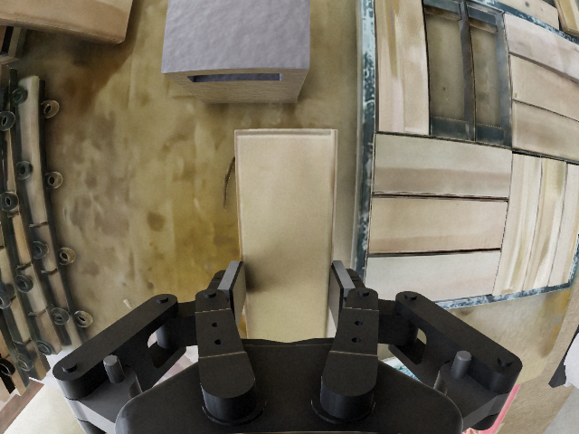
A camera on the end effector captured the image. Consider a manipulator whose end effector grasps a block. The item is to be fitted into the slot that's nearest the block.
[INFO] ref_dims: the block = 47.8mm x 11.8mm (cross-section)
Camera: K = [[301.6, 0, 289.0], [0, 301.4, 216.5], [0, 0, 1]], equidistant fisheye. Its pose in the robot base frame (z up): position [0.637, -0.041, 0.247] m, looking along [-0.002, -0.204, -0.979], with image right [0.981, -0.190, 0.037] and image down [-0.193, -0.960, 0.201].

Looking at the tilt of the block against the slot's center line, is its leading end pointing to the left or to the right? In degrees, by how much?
2° left
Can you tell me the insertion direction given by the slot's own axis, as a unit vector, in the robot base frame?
[0.21, 0.98, 0.00]
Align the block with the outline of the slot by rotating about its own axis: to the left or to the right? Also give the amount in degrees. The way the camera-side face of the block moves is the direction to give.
18° right
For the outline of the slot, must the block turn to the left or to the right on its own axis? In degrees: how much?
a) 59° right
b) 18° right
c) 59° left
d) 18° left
b
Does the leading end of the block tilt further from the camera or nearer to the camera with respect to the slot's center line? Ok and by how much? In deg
5° nearer
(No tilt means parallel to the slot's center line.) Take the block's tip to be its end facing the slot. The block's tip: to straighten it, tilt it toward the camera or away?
Away, by 5°.
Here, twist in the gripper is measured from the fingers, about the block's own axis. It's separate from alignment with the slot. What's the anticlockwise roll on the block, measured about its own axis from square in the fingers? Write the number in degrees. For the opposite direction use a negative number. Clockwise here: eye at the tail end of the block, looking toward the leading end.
16
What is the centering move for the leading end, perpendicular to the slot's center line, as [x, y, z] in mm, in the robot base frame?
[-26.6, 5.6, -22.7]
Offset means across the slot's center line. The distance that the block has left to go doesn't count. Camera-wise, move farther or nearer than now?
Farther
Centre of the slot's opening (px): (235, 77)
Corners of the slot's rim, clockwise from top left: (185, 76), (283, 73), (282, 80), (193, 82)
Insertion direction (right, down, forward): [0.02, -0.98, -0.20]
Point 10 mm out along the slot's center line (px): (234, 94)
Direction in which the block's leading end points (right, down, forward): [0.00, -0.96, -0.30]
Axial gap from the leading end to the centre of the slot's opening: 31 mm
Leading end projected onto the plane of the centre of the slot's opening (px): (286, 65)
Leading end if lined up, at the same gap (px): (234, 132)
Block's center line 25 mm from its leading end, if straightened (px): (284, 181)
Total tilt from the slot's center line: 6°
